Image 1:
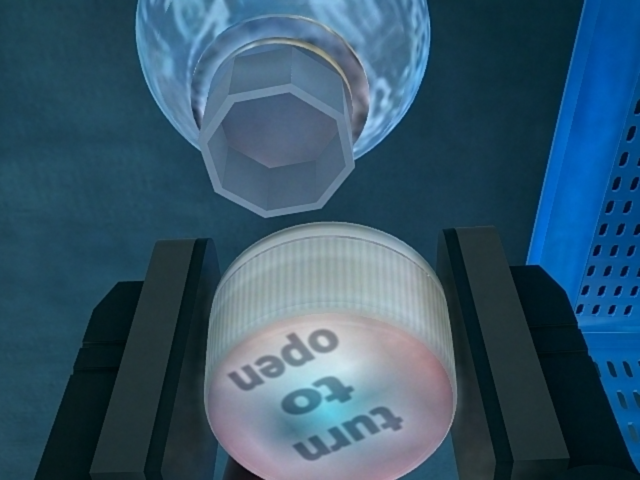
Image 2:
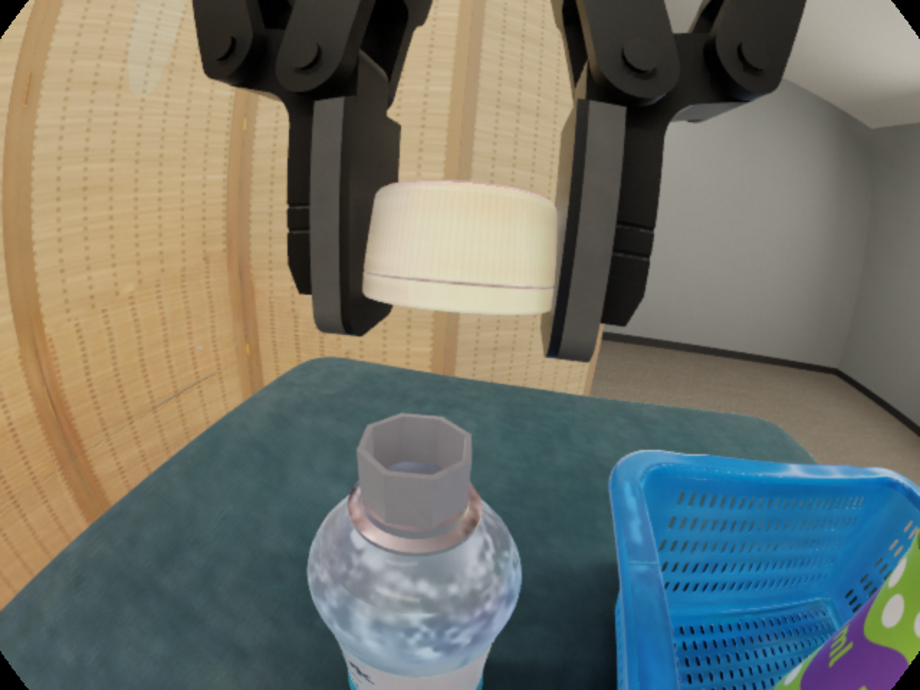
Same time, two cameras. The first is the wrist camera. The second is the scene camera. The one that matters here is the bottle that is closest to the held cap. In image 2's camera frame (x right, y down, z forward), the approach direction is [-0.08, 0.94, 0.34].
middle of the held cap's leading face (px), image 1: x=329, y=321
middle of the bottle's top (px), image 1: x=277, y=154
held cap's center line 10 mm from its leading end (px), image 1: x=330, y=372
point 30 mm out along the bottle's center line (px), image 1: x=270, y=274
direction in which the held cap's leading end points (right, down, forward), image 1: [0.01, -0.53, 0.85]
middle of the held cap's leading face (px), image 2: x=458, y=298
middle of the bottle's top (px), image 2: x=416, y=442
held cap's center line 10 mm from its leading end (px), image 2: x=463, y=237
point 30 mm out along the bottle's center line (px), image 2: x=421, y=305
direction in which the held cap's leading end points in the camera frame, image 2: [-0.08, 0.97, 0.24]
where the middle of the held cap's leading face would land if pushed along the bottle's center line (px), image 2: x=445, y=463
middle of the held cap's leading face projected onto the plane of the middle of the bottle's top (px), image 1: x=325, y=181
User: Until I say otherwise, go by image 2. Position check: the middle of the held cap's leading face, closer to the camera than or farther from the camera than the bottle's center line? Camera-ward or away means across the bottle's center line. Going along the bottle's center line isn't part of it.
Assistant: closer
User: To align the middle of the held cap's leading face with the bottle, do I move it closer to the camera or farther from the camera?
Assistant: farther
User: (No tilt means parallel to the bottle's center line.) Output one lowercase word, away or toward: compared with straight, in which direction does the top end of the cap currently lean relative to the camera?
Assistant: away
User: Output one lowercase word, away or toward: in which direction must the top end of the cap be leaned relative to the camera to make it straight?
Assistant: toward
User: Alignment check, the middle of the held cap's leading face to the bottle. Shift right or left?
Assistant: left
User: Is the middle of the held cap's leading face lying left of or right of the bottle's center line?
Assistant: right
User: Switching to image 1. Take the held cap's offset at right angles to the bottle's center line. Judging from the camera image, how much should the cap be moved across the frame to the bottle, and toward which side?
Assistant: 8 mm toward the left
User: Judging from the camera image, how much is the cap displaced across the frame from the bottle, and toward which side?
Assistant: 8 mm toward the right
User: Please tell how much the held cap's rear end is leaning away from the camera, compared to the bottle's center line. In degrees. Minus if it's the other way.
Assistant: -6
